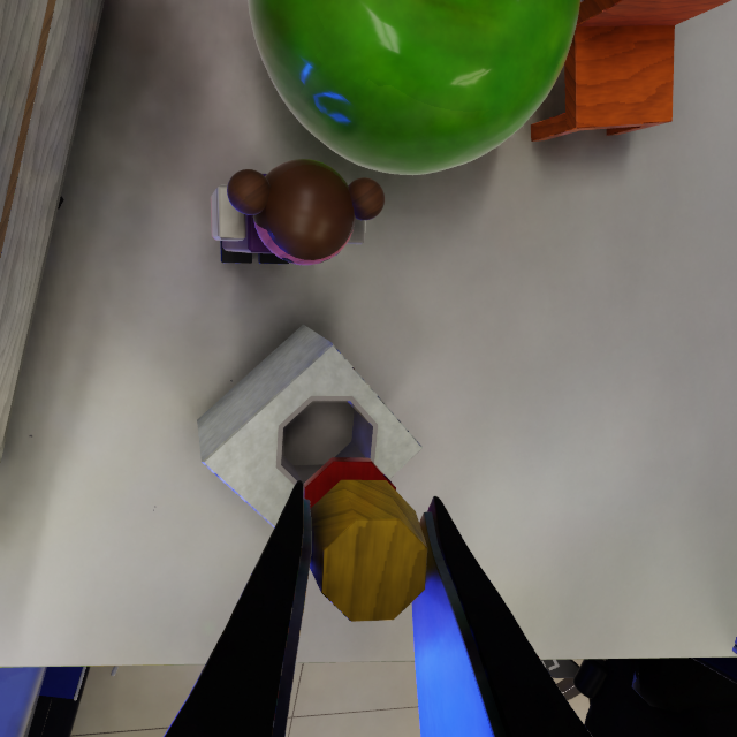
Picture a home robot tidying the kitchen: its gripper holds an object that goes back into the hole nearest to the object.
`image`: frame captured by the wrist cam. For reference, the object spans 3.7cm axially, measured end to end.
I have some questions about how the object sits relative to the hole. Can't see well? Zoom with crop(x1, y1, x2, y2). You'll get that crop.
crop(120, 320, 430, 630)
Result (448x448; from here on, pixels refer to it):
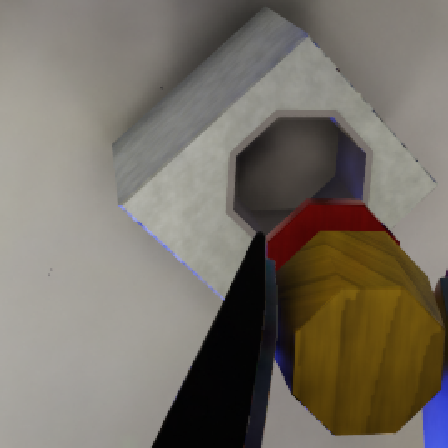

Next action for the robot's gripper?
Tilt the object's tail end 9° right and 7° down in the image, pivoting on its leading end. Move the object 3.7 mm right. Then push it straight in.

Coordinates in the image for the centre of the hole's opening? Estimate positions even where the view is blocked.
(301, 181)

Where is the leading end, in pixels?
(330, 262)

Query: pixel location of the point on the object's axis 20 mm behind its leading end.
(348, 308)

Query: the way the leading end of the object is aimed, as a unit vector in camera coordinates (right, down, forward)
[-0.16, -0.09, 0.98]

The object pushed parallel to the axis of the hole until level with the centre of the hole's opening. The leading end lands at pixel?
(283, 191)

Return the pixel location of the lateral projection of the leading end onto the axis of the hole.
(351, 249)

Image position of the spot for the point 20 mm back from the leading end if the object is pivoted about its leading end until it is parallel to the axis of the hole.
(370, 322)
